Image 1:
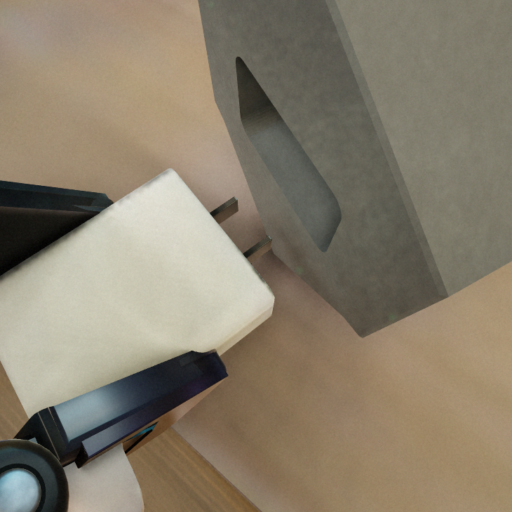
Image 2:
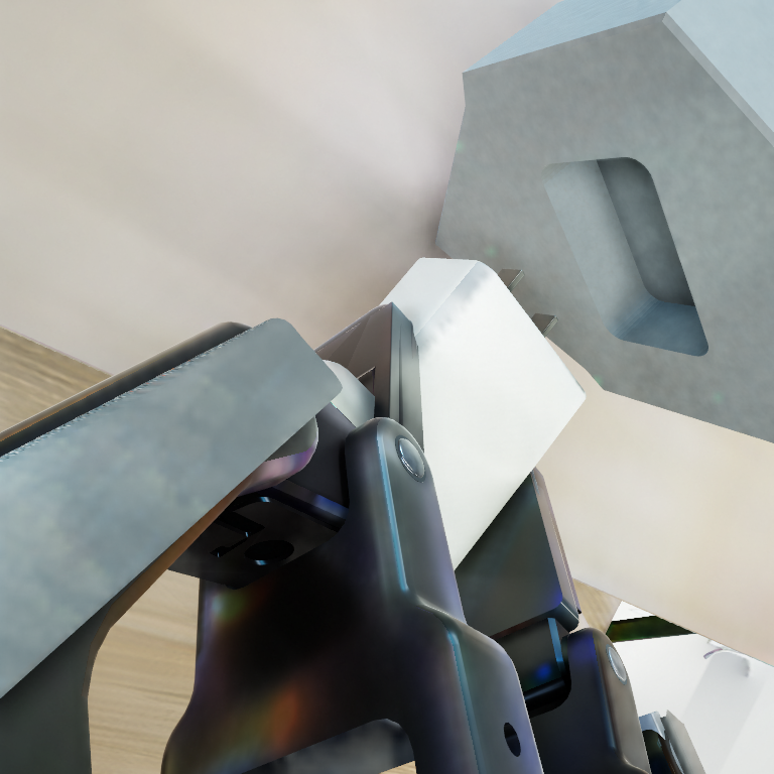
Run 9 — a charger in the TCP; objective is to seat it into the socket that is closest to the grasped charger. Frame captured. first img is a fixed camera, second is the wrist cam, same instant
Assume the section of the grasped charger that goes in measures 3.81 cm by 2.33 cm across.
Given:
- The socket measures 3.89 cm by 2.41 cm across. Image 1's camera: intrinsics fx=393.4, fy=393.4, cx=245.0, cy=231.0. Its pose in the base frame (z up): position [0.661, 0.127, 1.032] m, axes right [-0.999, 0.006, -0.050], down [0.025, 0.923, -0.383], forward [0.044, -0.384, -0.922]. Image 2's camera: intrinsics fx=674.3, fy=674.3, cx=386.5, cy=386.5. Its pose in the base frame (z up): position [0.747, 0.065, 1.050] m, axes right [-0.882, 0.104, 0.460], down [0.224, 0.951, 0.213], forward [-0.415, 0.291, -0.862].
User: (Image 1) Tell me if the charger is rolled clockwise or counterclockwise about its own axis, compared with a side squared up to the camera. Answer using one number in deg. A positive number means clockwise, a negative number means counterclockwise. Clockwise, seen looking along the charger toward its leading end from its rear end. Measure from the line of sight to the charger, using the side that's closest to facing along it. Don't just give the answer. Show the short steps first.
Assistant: Across its leading end, its midline runs from (235, 201) to (271, 244)
Square to the camera, that would run from (235, 197) to (270, 246)
So it's rolled about 20° counterclockwise
Answer: -20

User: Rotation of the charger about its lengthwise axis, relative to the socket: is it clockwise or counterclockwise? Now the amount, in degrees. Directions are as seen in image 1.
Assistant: 1° counterclockwise

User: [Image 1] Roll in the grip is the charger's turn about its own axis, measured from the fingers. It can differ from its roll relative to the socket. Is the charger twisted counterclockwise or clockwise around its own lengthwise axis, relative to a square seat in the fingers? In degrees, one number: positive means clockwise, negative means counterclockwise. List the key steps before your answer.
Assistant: Across its leading end, its midline runs from (235, 201) to (271, 244)
Square in the fingers, that would run from (235, 201) to (271, 243)
So it's rolled about 2° clockwise
Answer: 2

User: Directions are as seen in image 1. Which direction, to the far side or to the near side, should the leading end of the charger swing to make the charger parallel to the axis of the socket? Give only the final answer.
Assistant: near side

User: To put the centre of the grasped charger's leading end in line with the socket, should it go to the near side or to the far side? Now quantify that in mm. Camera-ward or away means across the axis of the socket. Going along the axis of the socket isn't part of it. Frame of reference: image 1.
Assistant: 14.6 mm to the near side

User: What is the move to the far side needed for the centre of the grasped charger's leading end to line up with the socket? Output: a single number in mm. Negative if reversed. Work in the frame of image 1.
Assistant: -14.6

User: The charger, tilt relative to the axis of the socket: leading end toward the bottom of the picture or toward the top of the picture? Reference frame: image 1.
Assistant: up
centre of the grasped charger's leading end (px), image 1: (253, 222)
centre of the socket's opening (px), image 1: (281, 158)
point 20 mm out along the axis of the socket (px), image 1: (192, 201)
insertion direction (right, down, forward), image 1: [0.89, -0.44, 0.13]
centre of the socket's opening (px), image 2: (623, 261)
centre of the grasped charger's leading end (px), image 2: (531, 293)
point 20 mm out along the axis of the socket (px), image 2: (544, 332)
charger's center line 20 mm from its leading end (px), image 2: (468, 372)
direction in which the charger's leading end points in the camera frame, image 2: [0.62, -0.76, 0.18]
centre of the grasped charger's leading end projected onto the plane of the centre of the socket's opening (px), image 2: (560, 267)
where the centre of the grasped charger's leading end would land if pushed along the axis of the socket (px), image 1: (284, 206)

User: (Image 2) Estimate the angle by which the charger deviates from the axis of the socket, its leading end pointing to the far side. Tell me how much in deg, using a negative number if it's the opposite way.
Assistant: -4
